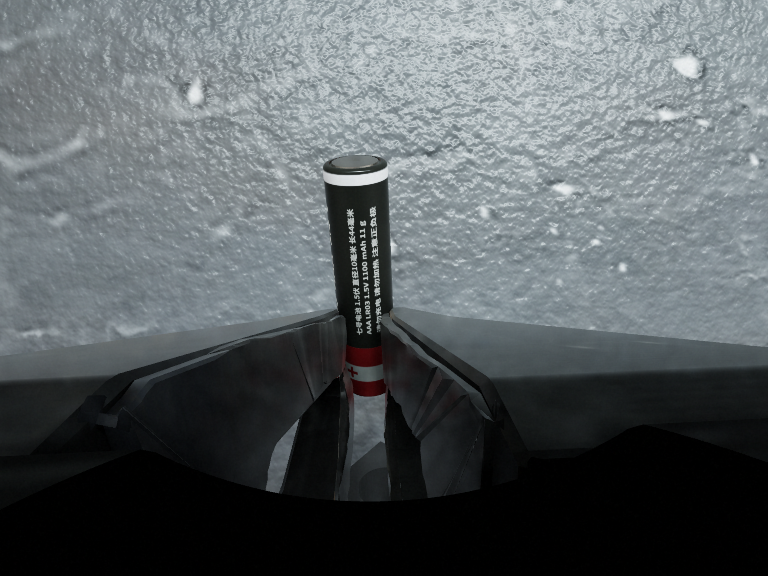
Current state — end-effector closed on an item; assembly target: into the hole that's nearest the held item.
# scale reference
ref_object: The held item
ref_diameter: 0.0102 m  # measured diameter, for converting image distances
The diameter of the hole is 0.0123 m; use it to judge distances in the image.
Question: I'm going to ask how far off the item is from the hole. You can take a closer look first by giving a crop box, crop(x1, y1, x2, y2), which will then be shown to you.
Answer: crop(140, 106, 610, 576)
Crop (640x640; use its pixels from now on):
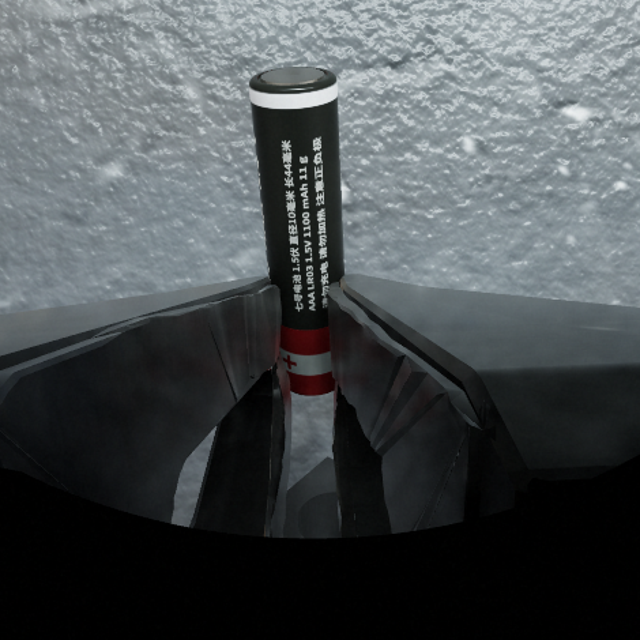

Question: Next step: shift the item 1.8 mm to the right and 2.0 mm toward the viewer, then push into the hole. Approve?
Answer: No. That move goes the wrong way. Tilt the item's back end 7° away from the viewer, pivoting on its leading end. Move the item 1.8 mm to the right and 2.0 mm away from the viewer. Then guide it straight in.
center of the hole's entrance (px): (333, 518)
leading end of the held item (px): (314, 380)
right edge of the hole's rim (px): (371, 515)
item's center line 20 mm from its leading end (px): (305, 261)
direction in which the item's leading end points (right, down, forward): [0.04, 0.88, 0.47]
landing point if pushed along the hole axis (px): (323, 528)
